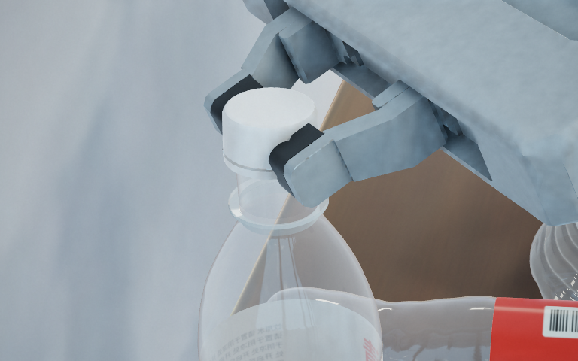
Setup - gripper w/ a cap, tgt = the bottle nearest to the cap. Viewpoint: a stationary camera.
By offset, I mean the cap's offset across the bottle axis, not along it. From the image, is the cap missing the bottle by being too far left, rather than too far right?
Yes
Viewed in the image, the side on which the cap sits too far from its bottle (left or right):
Left
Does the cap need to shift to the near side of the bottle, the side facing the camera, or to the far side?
near
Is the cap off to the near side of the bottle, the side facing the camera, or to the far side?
far
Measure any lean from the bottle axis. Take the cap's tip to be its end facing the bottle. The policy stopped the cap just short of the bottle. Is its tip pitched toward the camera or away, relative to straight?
Its tip is pitched toward the camera.
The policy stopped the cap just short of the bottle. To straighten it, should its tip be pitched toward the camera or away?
Its tip should be pitched away from the camera.
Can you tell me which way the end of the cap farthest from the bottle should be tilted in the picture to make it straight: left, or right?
Left
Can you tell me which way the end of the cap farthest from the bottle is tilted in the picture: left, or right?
Right
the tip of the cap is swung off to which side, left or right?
left
